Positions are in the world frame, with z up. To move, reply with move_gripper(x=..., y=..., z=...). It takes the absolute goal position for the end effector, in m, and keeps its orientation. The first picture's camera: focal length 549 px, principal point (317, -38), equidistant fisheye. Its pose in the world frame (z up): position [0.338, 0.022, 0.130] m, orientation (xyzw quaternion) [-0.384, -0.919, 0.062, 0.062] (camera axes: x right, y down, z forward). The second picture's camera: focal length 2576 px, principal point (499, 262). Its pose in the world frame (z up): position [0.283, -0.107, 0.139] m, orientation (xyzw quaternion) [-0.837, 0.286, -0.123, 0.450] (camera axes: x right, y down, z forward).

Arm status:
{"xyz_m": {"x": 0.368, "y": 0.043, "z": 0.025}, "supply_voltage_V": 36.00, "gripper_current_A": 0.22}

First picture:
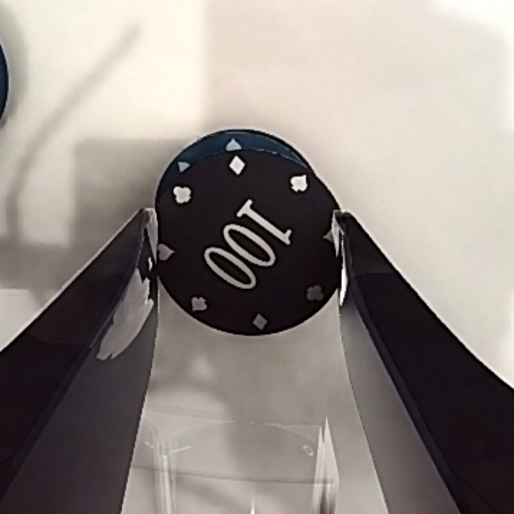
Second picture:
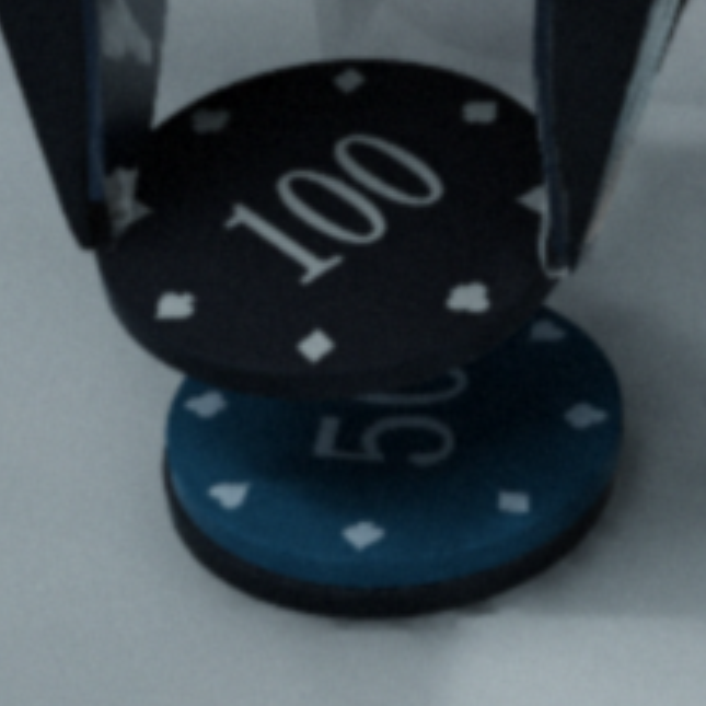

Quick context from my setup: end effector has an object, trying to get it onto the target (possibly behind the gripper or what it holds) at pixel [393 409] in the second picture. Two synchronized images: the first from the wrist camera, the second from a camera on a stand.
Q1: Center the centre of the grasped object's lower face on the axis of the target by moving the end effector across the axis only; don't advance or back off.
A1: move_gripper(x=0.370, y=0.040, z=0.025)
